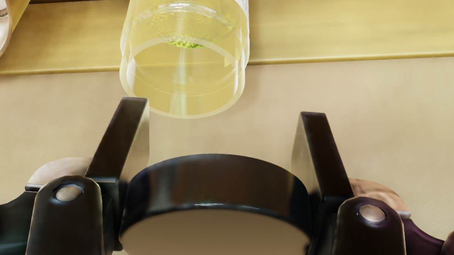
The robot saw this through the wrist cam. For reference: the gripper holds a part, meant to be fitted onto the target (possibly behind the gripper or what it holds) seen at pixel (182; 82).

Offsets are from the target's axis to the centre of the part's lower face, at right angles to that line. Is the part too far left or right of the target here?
right
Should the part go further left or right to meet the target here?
left
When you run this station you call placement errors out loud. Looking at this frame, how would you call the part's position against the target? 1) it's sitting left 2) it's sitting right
2
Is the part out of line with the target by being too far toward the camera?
Yes
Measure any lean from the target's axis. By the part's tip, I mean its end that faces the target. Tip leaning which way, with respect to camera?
Away from the camera.
